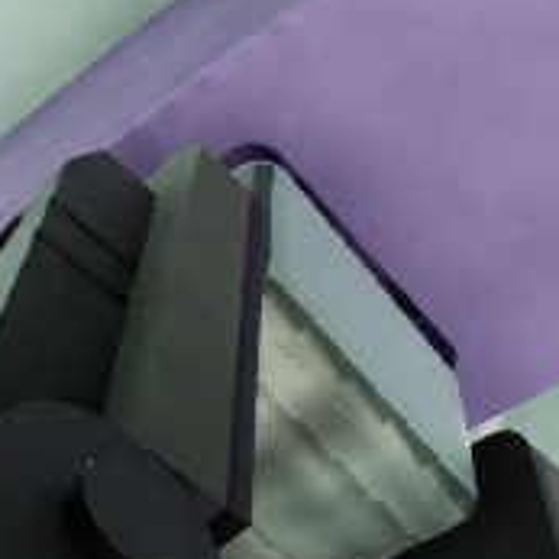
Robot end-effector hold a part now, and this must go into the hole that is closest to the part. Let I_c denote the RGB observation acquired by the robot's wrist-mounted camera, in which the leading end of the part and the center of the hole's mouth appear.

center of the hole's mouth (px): (270, 316)
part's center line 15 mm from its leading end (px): (268, 438)
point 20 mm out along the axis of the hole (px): (253, 470)
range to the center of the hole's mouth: 10.4 cm
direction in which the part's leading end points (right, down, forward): [-0.06, -0.57, 0.82]
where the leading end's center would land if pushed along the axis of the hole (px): (274, 300)
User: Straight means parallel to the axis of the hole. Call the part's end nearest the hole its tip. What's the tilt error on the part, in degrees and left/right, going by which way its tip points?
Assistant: 3° left
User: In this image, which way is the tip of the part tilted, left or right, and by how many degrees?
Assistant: Left, 3 degrees
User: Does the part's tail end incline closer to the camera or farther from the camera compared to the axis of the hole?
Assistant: closer
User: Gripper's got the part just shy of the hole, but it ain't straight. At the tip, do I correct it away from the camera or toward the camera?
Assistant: Toward
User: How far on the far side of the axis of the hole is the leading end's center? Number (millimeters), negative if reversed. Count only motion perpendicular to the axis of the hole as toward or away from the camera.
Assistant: -2
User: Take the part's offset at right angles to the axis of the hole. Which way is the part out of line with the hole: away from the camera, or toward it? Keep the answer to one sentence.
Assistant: It is out of line toward the camera.
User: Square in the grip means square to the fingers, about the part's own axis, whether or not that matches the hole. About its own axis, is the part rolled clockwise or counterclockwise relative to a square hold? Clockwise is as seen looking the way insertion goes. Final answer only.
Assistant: clockwise
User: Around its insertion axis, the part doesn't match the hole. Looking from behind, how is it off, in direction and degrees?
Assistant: Clockwise by 2°
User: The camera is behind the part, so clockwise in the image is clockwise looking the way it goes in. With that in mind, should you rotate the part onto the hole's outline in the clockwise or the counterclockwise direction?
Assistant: Rotate it in the counterclockwise direction.
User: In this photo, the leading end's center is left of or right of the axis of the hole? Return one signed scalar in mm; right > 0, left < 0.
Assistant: 0
